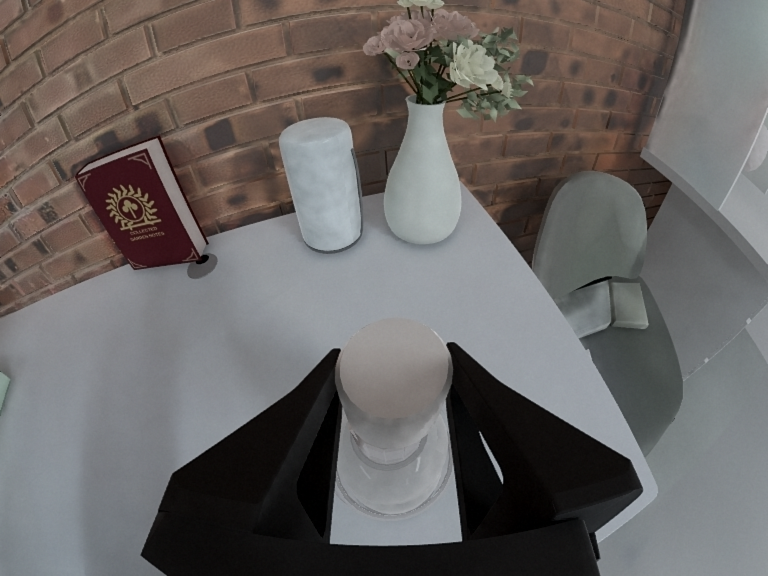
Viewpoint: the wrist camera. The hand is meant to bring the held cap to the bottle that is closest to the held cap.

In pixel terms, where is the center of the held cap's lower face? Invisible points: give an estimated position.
(393, 399)
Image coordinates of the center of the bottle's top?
(386, 414)
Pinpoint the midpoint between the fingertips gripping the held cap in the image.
(393, 359)
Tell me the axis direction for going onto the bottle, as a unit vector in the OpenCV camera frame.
[0.04, 0.64, 0.77]
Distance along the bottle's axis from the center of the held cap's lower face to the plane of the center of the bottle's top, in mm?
11.5 mm
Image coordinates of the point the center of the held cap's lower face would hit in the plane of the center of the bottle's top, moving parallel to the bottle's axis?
(393, 409)
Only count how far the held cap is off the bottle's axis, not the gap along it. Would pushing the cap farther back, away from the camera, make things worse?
Yes
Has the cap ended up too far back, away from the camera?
Yes
